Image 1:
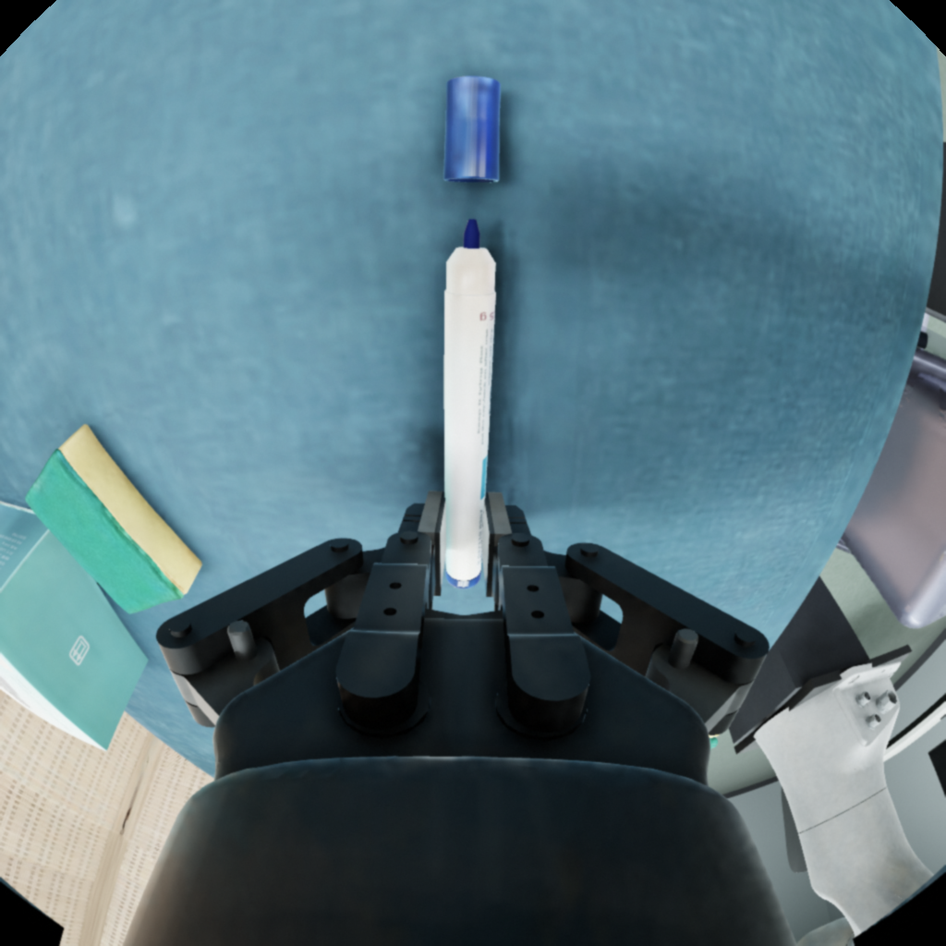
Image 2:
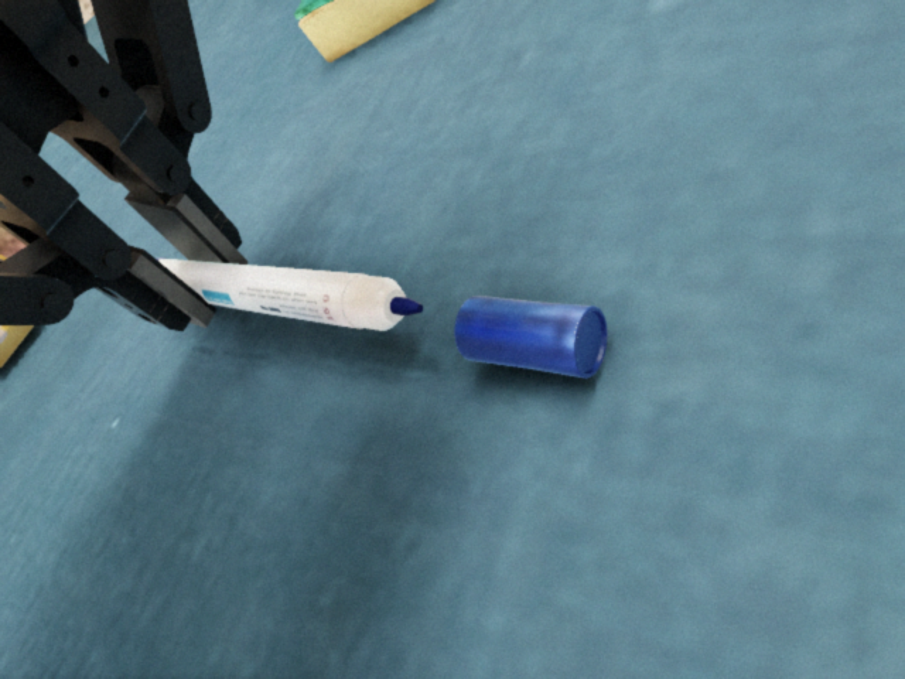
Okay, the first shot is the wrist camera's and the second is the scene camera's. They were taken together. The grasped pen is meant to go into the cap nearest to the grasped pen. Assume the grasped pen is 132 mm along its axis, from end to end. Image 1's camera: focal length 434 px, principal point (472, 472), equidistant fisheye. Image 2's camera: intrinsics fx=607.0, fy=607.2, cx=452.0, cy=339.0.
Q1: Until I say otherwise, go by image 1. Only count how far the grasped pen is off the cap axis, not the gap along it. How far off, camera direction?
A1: 7.4 mm too close to the camera.
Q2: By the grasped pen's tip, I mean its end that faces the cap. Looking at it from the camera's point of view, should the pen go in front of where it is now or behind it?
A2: behind
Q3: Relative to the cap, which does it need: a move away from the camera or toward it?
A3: away
